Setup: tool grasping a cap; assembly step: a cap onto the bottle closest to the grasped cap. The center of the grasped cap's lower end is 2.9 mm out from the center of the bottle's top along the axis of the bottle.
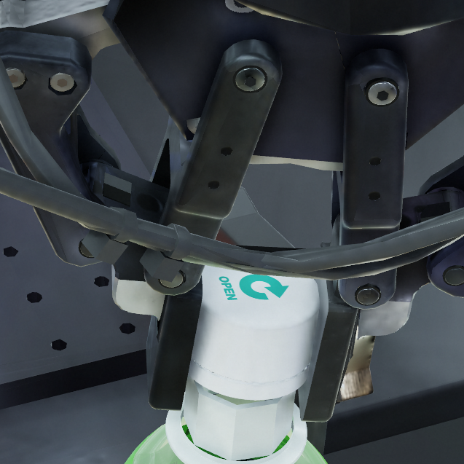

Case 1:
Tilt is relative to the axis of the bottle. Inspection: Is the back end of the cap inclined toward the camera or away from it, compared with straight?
The back end is inclined 8° away from the camera.
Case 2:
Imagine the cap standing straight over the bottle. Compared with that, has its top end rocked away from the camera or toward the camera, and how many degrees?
Away from the camera, 8 degrees.
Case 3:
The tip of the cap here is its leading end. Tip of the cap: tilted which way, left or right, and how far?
3° to the left
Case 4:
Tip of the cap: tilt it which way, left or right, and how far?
3° to the right
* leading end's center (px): (243, 361)
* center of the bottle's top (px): (242, 370)
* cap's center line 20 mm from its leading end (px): (255, 288)
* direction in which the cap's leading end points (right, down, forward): [-0.11, 0.80, 0.59]
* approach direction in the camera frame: [-0.03, 0.72, 0.69]
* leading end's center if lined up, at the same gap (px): (243, 361)
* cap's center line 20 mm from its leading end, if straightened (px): (250, 295)
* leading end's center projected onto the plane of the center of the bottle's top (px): (242, 370)
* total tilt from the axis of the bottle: 9 degrees
